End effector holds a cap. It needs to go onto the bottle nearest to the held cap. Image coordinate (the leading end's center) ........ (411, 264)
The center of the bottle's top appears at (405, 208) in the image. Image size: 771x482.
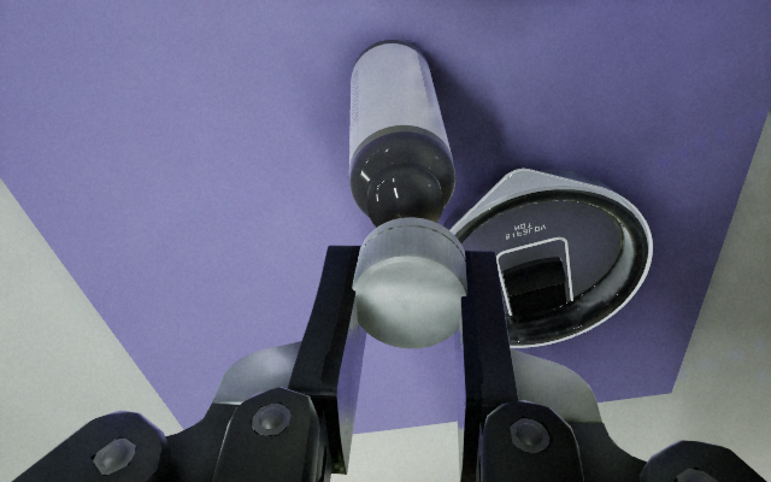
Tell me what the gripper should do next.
Swing the cap's rear end 6 degrees to the right and 10 degrees further from the camera, pivoting on its leading end. Move the cap 4.5 mm nearer to the camera. Then slide it straight on.
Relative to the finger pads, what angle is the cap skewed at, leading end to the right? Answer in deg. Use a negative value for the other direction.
0
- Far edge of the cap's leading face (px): (416, 307)
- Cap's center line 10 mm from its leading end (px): (409, 294)
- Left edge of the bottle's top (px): (368, 213)
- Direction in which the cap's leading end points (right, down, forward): [0.08, -0.51, 0.86]
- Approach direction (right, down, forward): [-0.04, -0.64, 0.77]
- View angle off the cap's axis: 33 degrees
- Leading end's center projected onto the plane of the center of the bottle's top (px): (407, 224)
